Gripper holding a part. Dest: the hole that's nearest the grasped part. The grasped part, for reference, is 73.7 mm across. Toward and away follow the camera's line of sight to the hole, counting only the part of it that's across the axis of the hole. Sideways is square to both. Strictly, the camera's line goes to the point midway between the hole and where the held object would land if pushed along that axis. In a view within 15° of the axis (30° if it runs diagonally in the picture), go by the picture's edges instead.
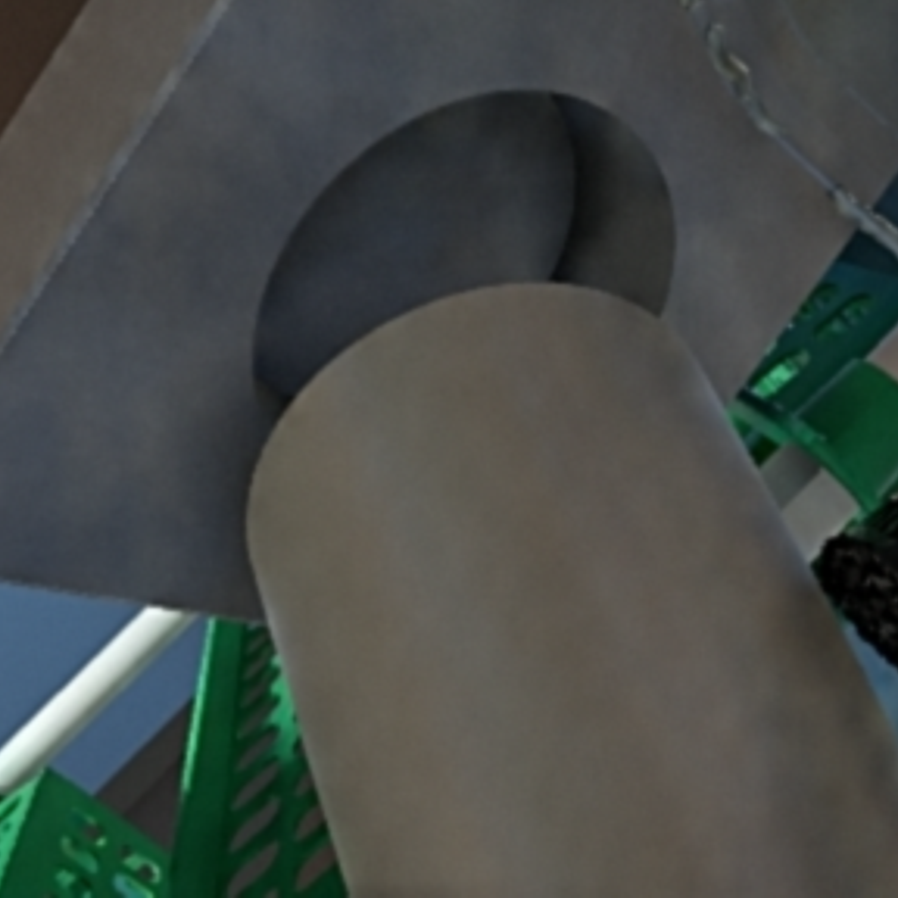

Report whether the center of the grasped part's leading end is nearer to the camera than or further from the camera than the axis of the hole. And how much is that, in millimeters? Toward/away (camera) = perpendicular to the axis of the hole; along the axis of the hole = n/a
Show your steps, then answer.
Leading end at (495, 492), hole at (486, 316)
Gap along the axis ≈ 19.3 mm
Pushed straight in, it lands at (440, 421)
Its miss has a component of 47.7 px further from the camera
Scale that way ≈ 4.35 px/mm
Offset = 47.7 / 4.35 = 11.0 mm
Answer: Further, 11.0 mm
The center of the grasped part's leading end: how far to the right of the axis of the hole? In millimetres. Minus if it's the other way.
-17.0
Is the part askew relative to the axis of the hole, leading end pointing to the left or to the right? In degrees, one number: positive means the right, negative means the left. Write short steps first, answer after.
Leading end at (495, 492)
50 mm back along its center line: (621, 795)
If it were straight, that would be at (705, 763)
The difference has a component of 80.9 px to the left
At about 9.16 px/mm, that's 80.9 / 9.16 = 8.8 mm
Its back end leans asin(8.8 / 50) = 10° that way, so its leading end points to the right
Answer: 10
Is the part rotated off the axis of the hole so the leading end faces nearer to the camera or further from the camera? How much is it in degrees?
Further, 8°
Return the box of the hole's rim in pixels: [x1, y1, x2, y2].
[253, 89, 675, 511]
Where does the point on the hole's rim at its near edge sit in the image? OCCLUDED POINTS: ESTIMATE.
(359, 154)
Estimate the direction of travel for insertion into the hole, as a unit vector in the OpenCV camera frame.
[-0.50, -0.41, 0.76]
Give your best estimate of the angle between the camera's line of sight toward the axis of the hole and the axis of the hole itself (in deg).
43°
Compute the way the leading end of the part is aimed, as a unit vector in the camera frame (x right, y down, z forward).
[-0.30, -0.43, 0.85]
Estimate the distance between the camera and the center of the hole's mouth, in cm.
16.2 cm
